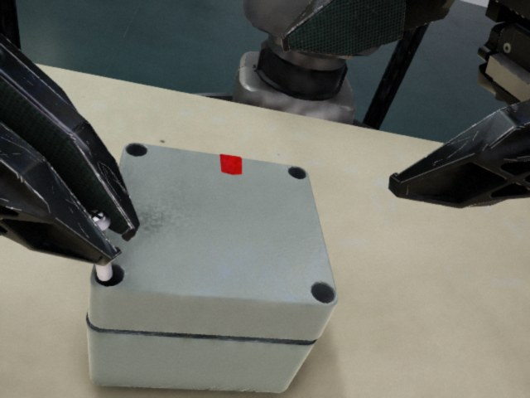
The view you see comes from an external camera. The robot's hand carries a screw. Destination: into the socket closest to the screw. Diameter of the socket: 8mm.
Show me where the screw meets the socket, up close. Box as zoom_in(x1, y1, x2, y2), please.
zoom_in(50, 190, 160, 300)
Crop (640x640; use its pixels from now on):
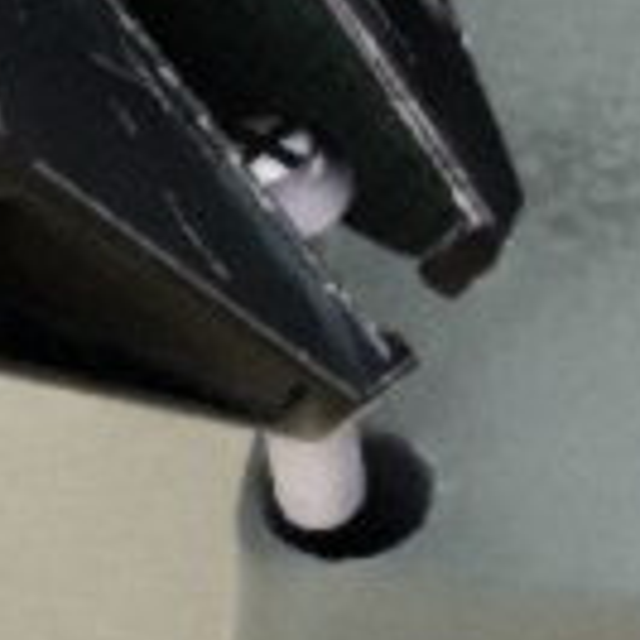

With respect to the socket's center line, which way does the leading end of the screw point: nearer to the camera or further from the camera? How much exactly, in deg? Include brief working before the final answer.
Leading end at [323, 505]
20 mm back along its center line: [274, 211]
If it were straight, that would be at [328, 231]
The difference has a component of 23.0 px further from the camera
At about 15.84 px/mm, that's 23.0 / 15.84 = 1.5 mm
Its back end leans asin(1.5 / 20) = 4° that way, so its leading end points nearer to the camera
Answer: nearer, 4°

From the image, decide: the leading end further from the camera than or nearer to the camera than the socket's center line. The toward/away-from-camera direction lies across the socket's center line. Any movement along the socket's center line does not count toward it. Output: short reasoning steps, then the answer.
Leading end at [323, 505], socket at [348, 492]
Gap along the axis ≈ 0.7 mm
Pushed straight in, it lands at [323, 514]
Its miss has a component of 21.2 px nearer to the camera
Scale that way ≈ 15.69 px/mm
Offset = 21.2 / 15.69 = 1.4 mm
Answer: nearer

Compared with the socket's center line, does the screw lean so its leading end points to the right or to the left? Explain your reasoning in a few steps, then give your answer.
Leading end at [323, 505]
20 mm back along its center line: [274, 211]
If it were straight, that would be at [328, 231]
The difference has a component of 55.8 px to the left
At about 23.27 px/mm, that's 55.8 / 23.27 = 2.4 mm
Its back end leans asin(2.4 / 20) = 7° that way, so its leading end points to the right
Answer: right
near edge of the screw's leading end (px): [322, 537]
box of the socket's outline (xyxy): [262, 430, 431, 557]
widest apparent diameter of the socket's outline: 171 px
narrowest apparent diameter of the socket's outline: 126 px
